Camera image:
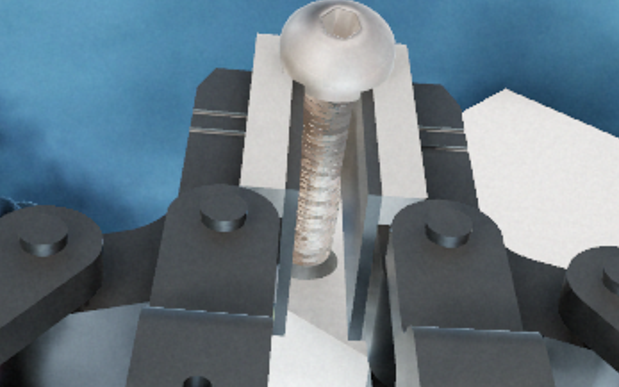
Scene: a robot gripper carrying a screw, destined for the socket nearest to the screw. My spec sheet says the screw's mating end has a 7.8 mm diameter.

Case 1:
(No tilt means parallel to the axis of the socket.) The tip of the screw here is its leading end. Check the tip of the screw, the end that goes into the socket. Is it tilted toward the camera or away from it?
Away from it

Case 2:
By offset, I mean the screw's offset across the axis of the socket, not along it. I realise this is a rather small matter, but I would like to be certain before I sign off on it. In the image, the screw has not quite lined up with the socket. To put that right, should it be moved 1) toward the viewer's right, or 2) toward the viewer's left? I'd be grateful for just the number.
2

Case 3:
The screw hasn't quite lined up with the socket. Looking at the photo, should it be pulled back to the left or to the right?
It should be pulled back to the left.
